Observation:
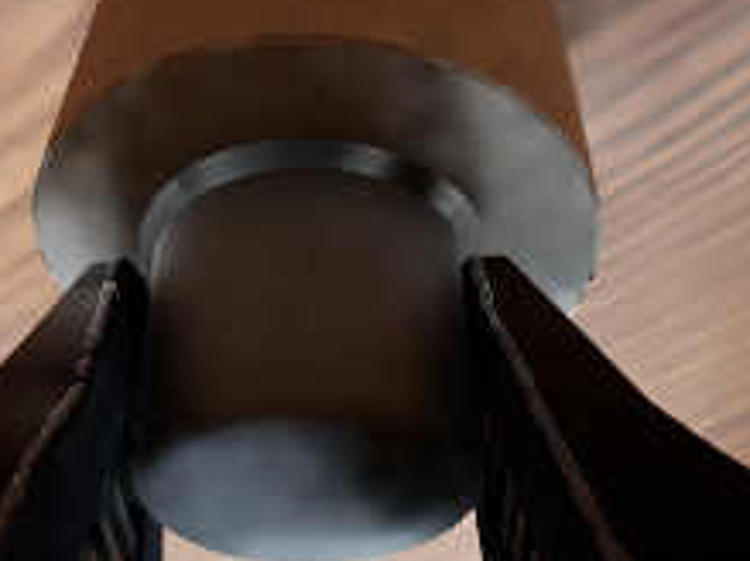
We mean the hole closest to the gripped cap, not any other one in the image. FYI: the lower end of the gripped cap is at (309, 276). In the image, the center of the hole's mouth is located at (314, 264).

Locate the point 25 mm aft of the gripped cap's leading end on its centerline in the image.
(309, 491)
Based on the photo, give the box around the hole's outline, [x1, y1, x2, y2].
[141, 138, 489, 362]
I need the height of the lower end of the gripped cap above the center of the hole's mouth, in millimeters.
2 mm
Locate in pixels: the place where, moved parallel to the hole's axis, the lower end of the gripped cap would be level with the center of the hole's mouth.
(310, 263)
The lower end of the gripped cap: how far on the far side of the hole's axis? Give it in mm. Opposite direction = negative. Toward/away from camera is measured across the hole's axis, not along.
0
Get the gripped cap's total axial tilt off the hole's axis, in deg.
3°
